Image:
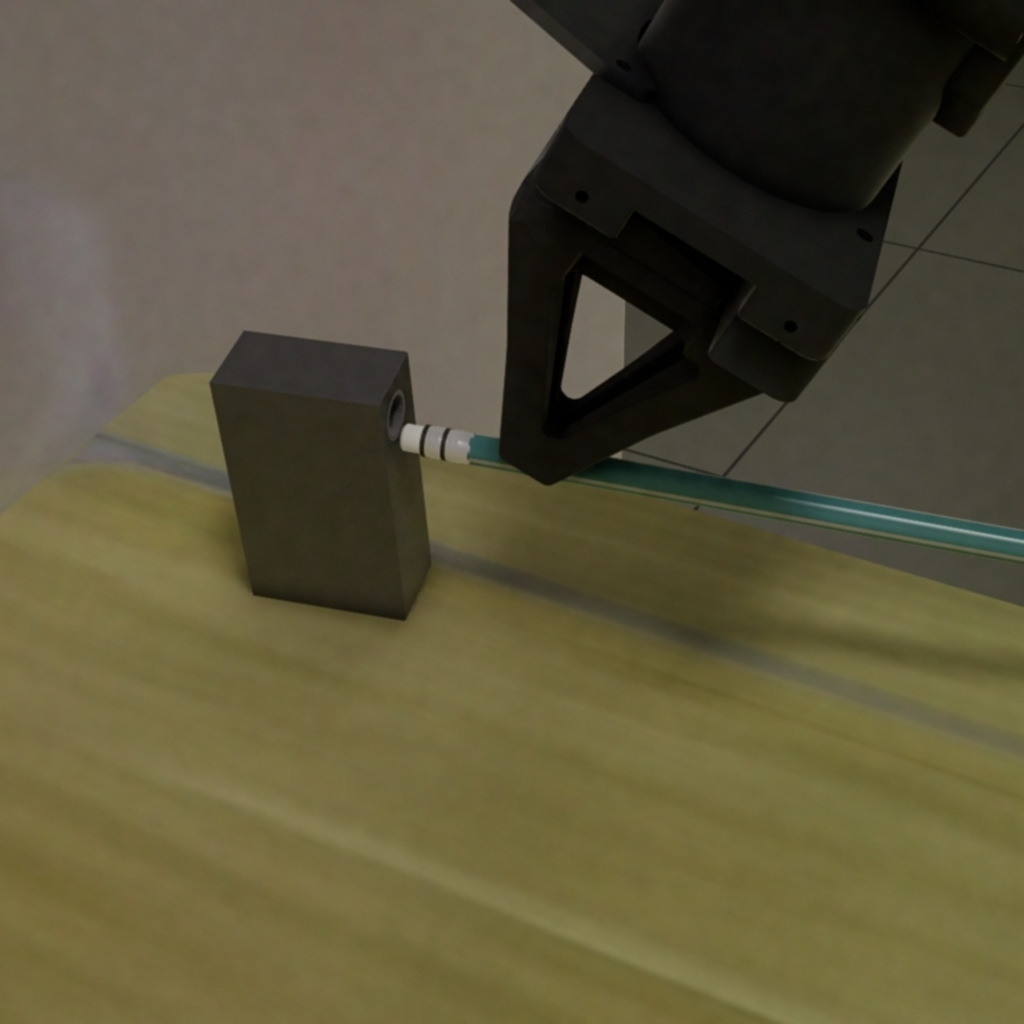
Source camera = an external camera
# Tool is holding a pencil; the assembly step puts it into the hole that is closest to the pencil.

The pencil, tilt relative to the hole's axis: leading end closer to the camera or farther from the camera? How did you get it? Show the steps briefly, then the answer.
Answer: Leading end at x=403, y=436
50 mm back along its center line: x=606, y=472
If it were straight, that would be at x=606, y=465
The difference has a component of 1.3 px farther from the camera
At about 0.83 px/mm, that's 1.3 / 0.83 = 1.6 mm
Its back end leans asin(1.6 / 50) = 2° that way, so its leading end points closer to the camera
So: Closer
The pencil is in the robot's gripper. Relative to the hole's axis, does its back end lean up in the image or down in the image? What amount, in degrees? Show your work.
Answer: Leading end at x=403, y=436
50 mm back along its center line: x=606, y=472
If it were straight, that would be at x=606, y=465
The difference has a component of 7.2 px down in the image
At about 4.28 px/mm, that's 7.2 / 4.28 = 1.7 mm
Its back end leans asin(1.7 / 50) = 2° that way, so its leading end points up in the image
So: 2 degrees down
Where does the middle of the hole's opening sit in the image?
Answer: x=396, y=415
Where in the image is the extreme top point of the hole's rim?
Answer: x=399, y=394
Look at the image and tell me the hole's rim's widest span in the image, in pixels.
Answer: 42
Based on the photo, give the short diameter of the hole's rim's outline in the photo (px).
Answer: 13
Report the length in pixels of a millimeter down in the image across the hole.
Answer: 4.2
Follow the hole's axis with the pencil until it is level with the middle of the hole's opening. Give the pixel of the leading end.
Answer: x=391, y=435
